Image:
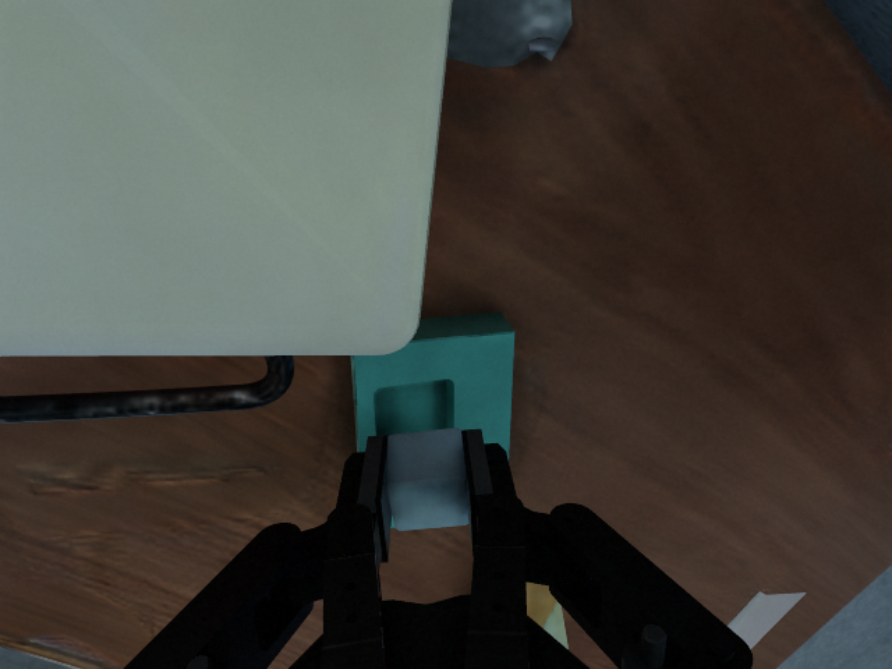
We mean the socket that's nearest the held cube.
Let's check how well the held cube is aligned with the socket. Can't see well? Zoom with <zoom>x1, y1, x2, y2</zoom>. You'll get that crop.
<zoom>330, 340, 530, 540</zoom>
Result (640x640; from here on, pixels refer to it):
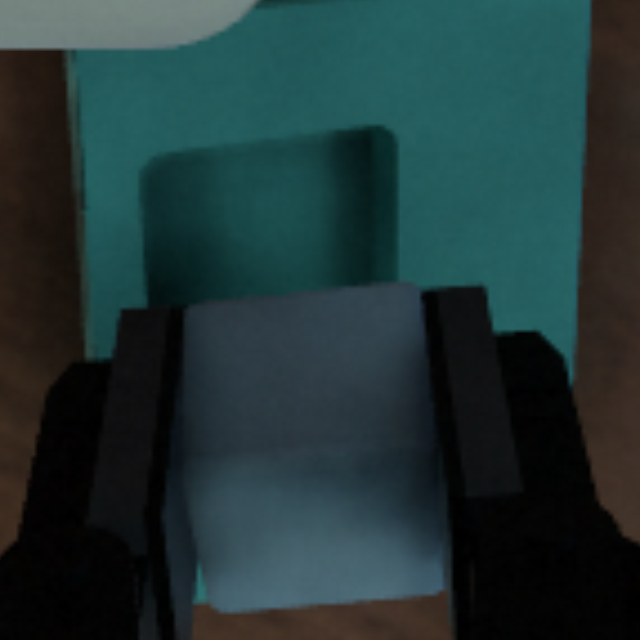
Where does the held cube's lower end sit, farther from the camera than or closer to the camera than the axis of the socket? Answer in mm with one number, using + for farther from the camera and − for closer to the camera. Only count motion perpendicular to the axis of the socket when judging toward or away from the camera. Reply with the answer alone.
-3.0
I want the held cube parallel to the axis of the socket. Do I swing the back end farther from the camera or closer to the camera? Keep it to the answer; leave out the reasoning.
Closer
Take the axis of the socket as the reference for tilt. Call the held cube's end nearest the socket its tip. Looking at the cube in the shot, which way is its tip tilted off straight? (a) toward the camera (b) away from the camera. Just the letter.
a
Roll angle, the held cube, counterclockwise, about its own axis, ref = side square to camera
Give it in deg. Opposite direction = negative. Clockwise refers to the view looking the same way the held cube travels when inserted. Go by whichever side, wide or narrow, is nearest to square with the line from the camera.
4
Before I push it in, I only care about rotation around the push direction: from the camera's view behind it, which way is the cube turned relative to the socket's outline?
Counterclockwise
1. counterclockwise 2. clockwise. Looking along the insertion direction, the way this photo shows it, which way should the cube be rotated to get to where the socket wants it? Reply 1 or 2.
2
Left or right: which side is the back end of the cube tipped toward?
Left
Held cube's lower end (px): (308, 364)
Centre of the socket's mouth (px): (272, 254)
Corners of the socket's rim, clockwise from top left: (137, 150), (397, 124), (396, 349), (150, 380)
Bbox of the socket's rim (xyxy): [137, 124, 397, 380]
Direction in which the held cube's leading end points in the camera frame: [-0.05, -0.64, 0.76]
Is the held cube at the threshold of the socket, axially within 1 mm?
No
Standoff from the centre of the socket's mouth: 26.9 mm
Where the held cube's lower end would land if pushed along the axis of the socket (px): (267, 233)
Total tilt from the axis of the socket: 18°
